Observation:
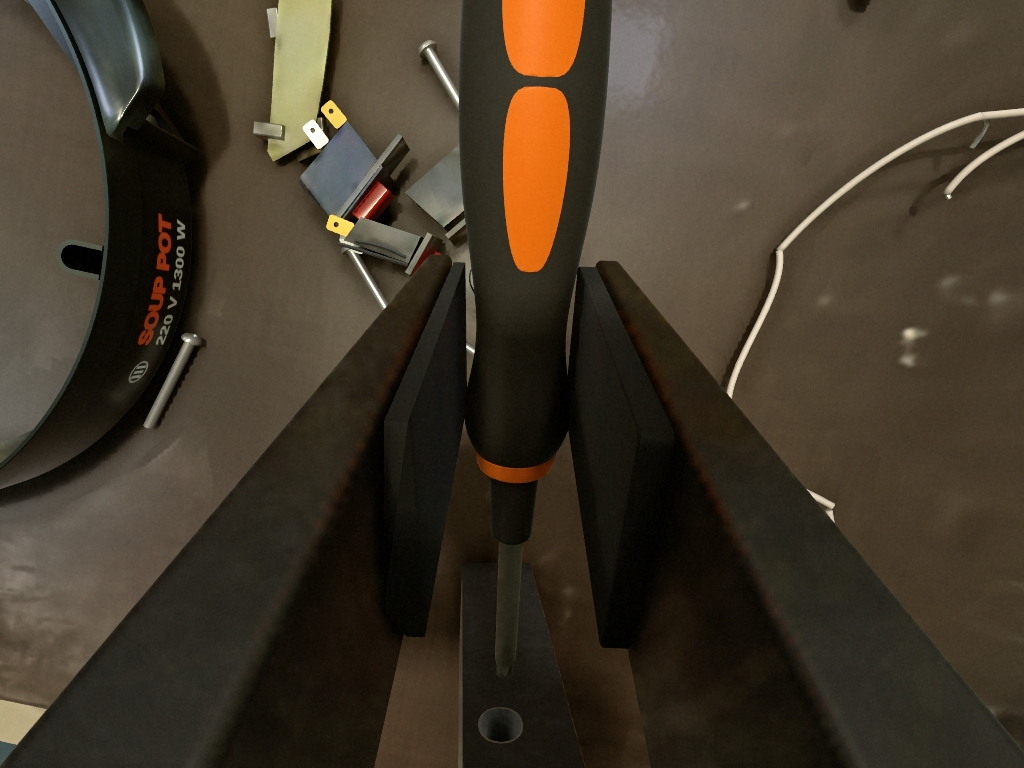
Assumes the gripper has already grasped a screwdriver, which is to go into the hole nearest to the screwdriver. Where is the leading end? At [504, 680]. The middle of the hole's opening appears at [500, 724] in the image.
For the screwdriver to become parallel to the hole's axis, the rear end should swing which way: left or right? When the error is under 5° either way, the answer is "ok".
ok

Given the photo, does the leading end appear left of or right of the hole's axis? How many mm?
0.4 mm right

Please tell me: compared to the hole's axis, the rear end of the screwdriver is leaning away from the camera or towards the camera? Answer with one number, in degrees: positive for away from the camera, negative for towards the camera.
-17

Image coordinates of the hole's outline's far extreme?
[501, 708]

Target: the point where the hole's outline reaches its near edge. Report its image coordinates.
[499, 742]

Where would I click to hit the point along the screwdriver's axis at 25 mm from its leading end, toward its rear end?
[507, 606]

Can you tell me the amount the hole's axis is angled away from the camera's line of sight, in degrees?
48

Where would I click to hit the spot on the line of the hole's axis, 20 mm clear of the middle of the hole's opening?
[504, 650]

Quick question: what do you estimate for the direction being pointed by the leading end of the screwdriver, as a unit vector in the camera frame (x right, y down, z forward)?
[-0.04, 0.91, 0.42]

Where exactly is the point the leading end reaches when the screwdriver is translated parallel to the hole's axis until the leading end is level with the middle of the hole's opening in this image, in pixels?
[502, 724]
